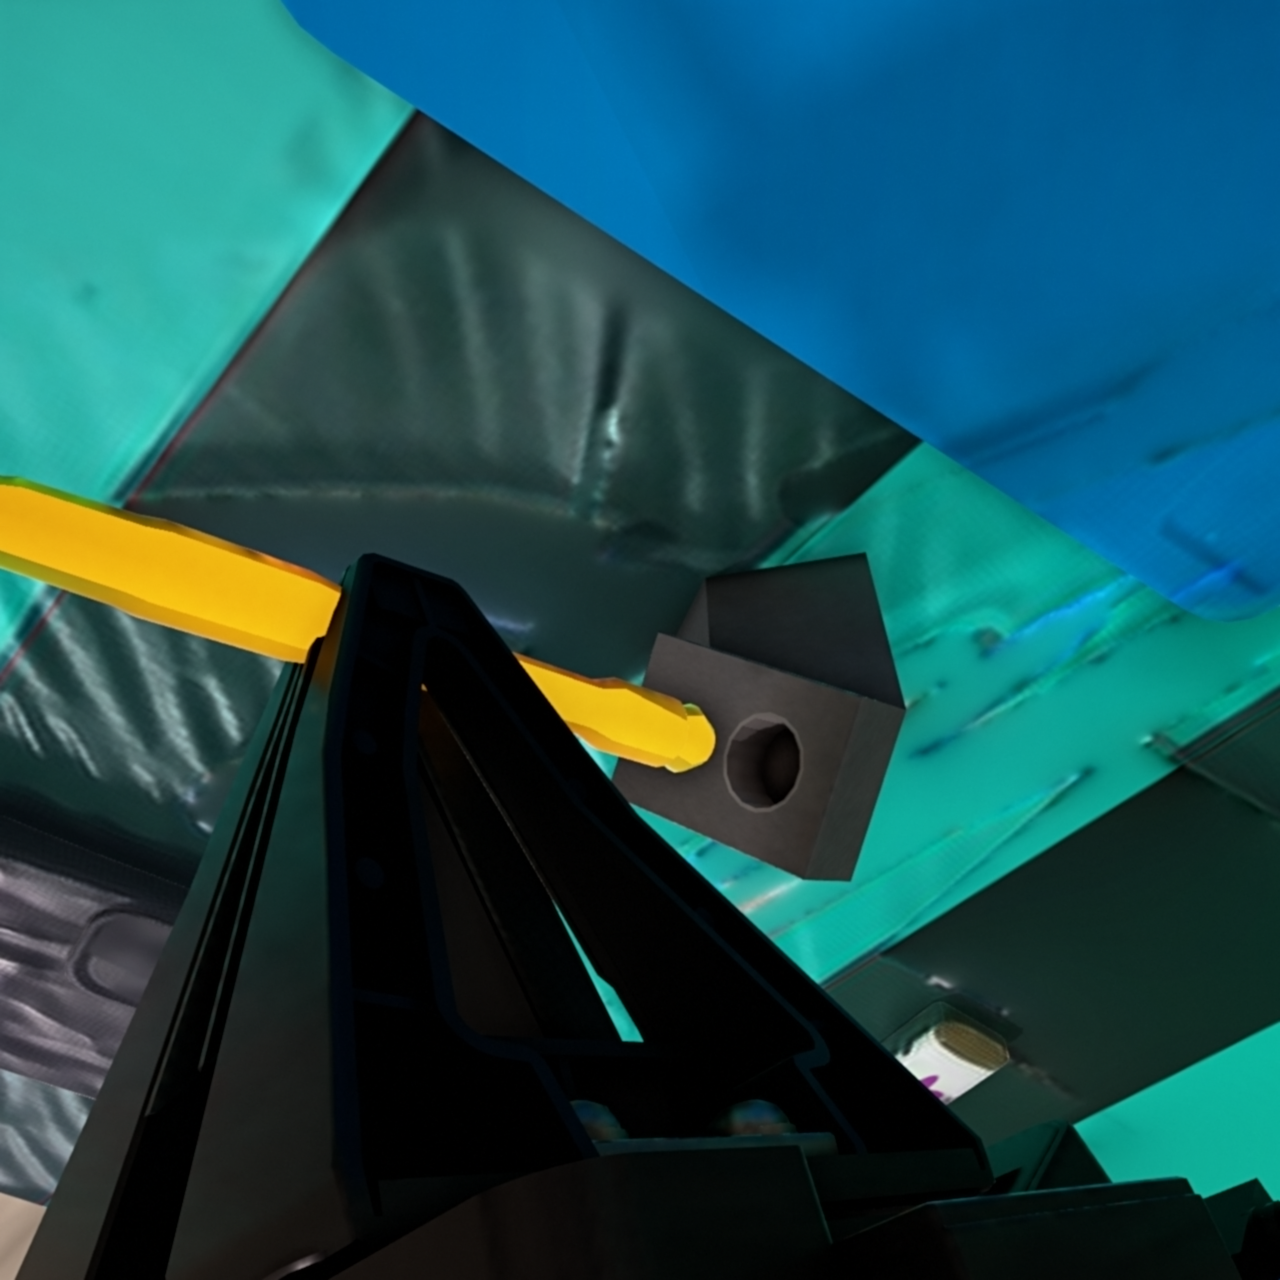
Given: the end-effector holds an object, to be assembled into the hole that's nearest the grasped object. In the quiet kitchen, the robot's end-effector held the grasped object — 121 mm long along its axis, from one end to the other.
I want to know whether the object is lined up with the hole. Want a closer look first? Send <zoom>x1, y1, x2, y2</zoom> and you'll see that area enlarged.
<zoom>500, 610, 840, 950</zoom>
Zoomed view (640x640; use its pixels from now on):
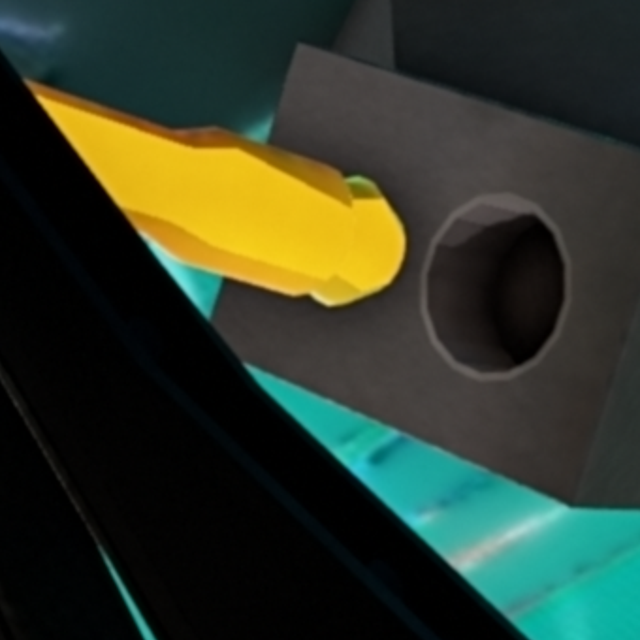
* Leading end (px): (378, 251)
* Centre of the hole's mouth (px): (494, 286)
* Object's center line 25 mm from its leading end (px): (117, 167)
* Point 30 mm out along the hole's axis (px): (265, 244)
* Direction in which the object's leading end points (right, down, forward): [0.72, 0.27, 0.64]
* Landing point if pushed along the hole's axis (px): (445, 264)

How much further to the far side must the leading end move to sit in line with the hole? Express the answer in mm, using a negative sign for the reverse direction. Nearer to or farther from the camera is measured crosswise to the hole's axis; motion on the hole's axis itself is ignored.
-5

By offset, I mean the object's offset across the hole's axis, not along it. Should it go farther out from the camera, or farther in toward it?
Farther in toward the camera, 5 mm.

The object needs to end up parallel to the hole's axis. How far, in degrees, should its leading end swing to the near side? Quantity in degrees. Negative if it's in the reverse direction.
-13

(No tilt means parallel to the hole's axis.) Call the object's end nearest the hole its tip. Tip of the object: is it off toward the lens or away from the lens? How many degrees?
Toward the lens, 13°
